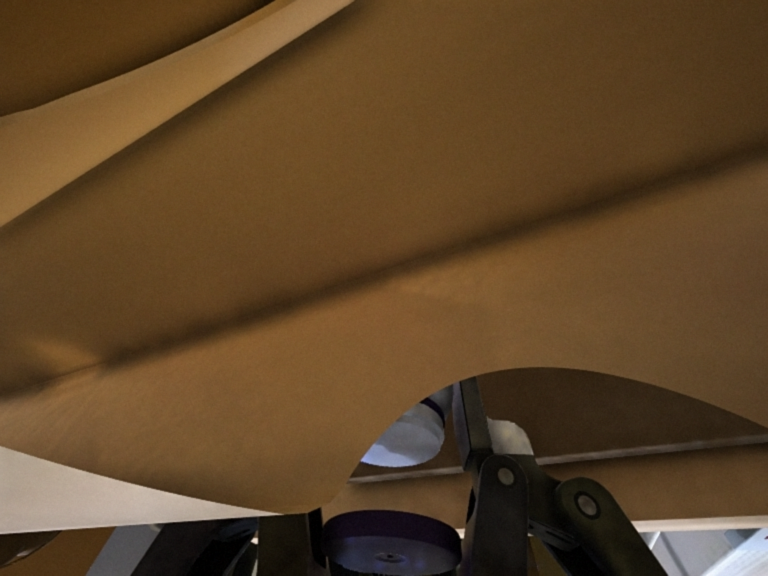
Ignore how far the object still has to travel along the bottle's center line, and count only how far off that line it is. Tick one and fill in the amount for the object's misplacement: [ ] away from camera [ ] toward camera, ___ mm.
Away from camera, 3.1 mm
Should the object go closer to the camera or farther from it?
Closer
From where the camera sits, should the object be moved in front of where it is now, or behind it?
in front
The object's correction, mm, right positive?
-0.9 mm
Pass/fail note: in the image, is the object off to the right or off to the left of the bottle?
Off to the right
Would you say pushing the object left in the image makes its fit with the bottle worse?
No
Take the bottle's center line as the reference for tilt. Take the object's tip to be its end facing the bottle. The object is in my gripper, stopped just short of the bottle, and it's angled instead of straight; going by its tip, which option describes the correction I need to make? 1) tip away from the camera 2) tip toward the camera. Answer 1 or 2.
2
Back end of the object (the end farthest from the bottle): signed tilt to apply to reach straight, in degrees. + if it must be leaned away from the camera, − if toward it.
3°
